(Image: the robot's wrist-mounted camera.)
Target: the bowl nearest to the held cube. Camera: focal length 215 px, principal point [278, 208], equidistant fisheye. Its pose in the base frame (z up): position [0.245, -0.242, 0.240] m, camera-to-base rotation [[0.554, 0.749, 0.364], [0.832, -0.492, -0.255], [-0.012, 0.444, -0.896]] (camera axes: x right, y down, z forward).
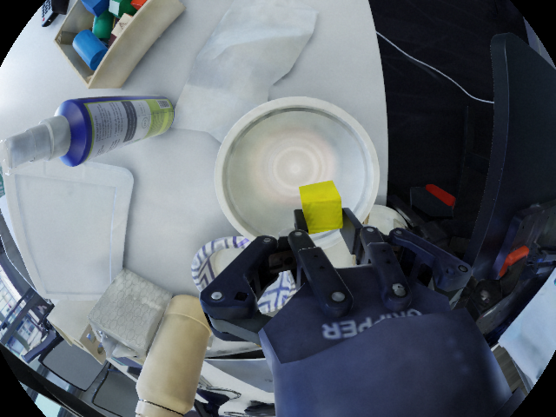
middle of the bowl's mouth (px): [299, 184]
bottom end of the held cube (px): [317, 197]
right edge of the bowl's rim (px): [371, 162]
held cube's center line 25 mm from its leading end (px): [323, 214]
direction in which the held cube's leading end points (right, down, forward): [0.00, -0.55, 0.84]
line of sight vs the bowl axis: 20.6°
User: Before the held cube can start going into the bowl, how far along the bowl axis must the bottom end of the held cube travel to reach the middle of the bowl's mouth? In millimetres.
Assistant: Can't tell exactly at this size: probably 5 to 25 mm. A closer look would help.
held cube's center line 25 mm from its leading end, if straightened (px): [323, 210]
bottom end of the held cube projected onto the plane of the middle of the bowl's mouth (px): [315, 192]
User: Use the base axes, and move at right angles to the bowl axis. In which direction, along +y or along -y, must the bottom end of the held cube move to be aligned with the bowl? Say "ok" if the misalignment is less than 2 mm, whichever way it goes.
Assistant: -y
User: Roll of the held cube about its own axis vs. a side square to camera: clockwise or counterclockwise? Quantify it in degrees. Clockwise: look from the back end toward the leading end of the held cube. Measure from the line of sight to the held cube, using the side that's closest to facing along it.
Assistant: clockwise, 6.9°
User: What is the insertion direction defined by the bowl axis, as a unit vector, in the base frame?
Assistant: [0.00, 0.00, -1.00]
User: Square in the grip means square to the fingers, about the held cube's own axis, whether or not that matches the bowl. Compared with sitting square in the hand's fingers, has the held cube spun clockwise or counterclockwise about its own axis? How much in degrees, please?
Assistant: counterclockwise, 11.5°
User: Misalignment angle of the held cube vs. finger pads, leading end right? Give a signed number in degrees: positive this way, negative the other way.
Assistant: 0.6
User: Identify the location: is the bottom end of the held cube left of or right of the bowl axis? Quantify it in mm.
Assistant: right, 12.0 mm
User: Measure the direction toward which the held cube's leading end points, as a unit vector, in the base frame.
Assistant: [-0.11, 0.06, -0.99]
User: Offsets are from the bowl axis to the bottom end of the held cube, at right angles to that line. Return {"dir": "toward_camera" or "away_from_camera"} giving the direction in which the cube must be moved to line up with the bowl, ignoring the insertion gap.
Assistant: {"dir": "toward_camera"}
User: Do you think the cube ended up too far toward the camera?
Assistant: No
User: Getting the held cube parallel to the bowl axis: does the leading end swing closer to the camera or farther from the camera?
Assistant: farther
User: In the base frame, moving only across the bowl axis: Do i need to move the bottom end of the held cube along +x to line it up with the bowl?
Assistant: no
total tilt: 6.9°
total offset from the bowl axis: 16.9 mm
